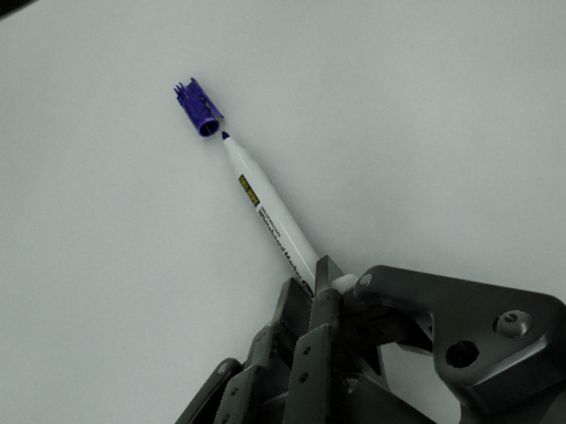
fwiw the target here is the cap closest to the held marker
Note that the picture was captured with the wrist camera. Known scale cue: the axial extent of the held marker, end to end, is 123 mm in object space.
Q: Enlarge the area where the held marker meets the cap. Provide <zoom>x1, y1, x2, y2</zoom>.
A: <zoom>140, 70, 260, 190</zoom>
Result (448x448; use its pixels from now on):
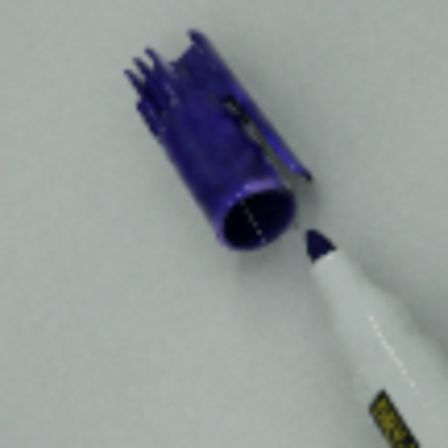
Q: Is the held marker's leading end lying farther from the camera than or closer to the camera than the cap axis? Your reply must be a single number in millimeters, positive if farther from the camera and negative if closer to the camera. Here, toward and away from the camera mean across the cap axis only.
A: -6
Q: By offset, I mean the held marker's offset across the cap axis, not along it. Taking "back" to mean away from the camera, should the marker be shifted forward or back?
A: back
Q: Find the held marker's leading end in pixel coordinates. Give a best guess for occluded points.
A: (309, 231)
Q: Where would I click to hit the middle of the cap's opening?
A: (257, 219)
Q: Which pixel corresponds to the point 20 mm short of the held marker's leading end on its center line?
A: (367, 324)
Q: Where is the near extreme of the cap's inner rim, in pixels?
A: (242, 198)
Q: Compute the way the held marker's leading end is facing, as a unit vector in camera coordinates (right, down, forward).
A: [-0.52, -0.81, 0.26]
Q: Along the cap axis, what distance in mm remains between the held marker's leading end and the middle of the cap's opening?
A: 13 mm
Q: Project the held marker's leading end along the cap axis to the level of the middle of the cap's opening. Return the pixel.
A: (274, 179)
